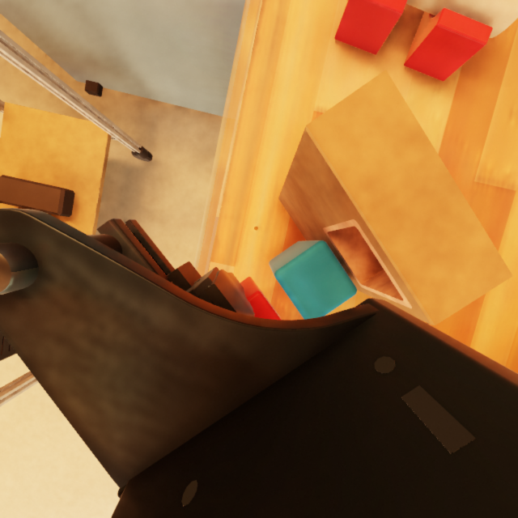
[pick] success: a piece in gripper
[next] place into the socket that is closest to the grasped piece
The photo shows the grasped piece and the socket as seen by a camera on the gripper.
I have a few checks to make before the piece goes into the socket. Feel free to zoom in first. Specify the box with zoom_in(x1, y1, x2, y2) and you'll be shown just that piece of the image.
zoom_in(240, 150, 500, 410)
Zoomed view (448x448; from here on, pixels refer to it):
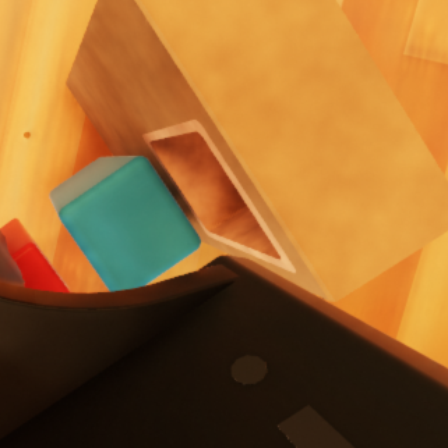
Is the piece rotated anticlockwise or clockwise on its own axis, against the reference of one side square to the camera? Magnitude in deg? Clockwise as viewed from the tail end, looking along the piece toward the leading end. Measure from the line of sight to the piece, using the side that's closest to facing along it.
clockwise, 22°
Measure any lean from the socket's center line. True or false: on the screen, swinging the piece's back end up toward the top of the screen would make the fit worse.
False
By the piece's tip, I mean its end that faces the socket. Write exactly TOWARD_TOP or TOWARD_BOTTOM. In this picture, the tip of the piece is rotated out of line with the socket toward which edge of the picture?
TOWARD_TOP
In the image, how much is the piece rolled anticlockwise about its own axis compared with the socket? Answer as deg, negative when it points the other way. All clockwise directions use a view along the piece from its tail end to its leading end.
-7
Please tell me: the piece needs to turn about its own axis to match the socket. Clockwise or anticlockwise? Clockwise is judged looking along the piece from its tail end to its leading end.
anticlockwise
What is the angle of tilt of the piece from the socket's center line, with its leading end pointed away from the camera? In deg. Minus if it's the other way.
5
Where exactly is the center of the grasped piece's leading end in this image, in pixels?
(58,274)
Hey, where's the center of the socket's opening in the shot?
(204,190)
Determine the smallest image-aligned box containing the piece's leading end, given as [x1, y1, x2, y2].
[15, 214, 115, 353]
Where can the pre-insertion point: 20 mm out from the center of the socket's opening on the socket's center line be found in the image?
(129,239)
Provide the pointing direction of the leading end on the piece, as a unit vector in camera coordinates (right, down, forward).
[0.80, -0.59, 0.06]
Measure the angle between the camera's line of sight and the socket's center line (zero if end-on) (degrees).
73°
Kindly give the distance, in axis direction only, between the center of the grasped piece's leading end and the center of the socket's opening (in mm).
38 mm
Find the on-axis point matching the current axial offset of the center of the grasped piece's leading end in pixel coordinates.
(64,283)
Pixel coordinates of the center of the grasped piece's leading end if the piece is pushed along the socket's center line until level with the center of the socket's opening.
(197,182)
